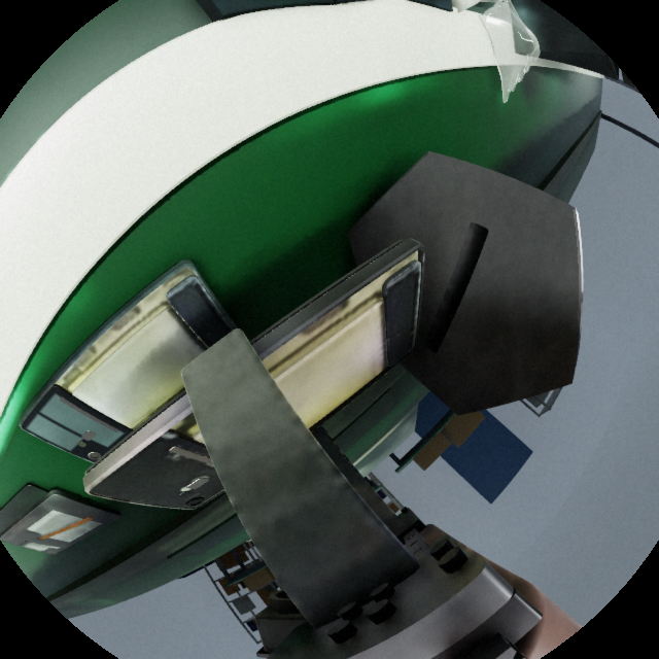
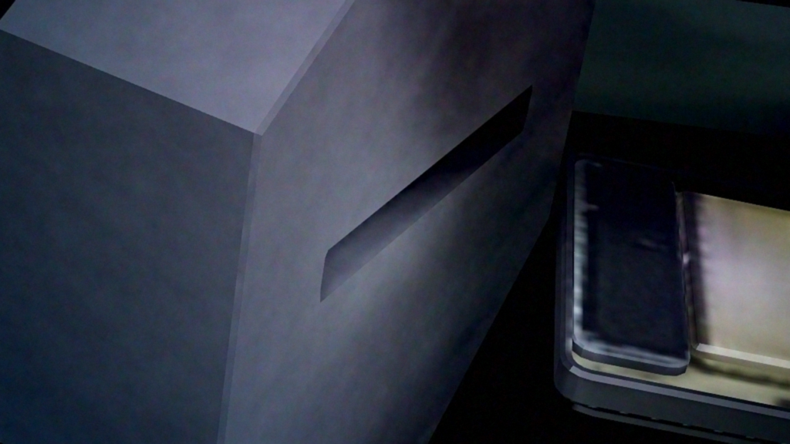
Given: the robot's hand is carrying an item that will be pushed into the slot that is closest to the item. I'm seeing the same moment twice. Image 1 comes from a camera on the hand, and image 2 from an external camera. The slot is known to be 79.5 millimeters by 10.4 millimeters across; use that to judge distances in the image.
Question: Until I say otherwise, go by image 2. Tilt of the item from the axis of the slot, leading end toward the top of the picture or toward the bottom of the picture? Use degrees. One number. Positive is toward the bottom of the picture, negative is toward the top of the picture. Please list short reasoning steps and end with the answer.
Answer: Leading end at [557, 266]
30 mm back along its center line: [722, 299]
If it were straight, that would be at [713, 330]
The difference has a component of 32.6 px toward the top of the picture
At about 5.71 px/mm, that's 32.6 / 5.71 = 5.7 mm
Its tail end leans asin(5.7 / 30) = 11° that way, so its leading end points toward the bottom of the picture
Final answer: 11
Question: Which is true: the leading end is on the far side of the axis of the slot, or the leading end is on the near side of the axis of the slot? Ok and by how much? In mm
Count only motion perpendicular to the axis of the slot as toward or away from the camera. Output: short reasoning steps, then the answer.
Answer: Image 2: leading end at [557, 266], slot at [434, 184]
Image 1: leading end at [415, 301], slot at [453, 294]
Let g be the gap along the axis, d the offset away from image 2's camera, and s the offset downward in image 2
s ≈ 5.2 mm
In image 2 it looks 25.7 mm out along the axis: 0.94 g + 0.34 d = 25.7
In image 1 it looks 18.0 mm out along the axis: 0.52 g + 0.85 d + 0.06 s = 18.0
Solving: g = 25.4 mm, d = 5.2 mm
Final answer: far side, 5.2 mm
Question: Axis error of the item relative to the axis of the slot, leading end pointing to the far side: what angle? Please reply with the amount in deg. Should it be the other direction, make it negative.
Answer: -22
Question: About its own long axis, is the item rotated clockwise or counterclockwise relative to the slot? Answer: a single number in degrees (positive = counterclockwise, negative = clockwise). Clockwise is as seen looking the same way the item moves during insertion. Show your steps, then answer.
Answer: Across its leading end, its midline runs from [552, 285] to [562, 247]
Matched to the slot, that would run from [552, 284] to [562, 247]
So it's rolled about 1° clockwise
Final answer: -1
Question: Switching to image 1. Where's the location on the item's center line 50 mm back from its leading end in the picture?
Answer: [332, 366]
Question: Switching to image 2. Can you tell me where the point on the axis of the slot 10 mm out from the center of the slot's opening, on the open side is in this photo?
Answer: [483, 204]
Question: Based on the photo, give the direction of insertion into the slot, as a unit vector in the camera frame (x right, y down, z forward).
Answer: [-0.87, -0.36, 0.35]
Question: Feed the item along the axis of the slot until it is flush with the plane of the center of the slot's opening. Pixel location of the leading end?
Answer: [432, 215]
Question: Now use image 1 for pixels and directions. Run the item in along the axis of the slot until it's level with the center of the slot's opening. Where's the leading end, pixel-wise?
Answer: [442, 290]
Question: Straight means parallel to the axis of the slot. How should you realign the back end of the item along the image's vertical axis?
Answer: Tilt it up
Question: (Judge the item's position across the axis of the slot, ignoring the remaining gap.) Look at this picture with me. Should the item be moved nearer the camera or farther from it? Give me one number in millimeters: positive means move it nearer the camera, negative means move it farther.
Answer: +5.9 mm
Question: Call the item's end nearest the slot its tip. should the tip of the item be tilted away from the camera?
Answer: yes
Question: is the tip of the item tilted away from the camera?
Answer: no
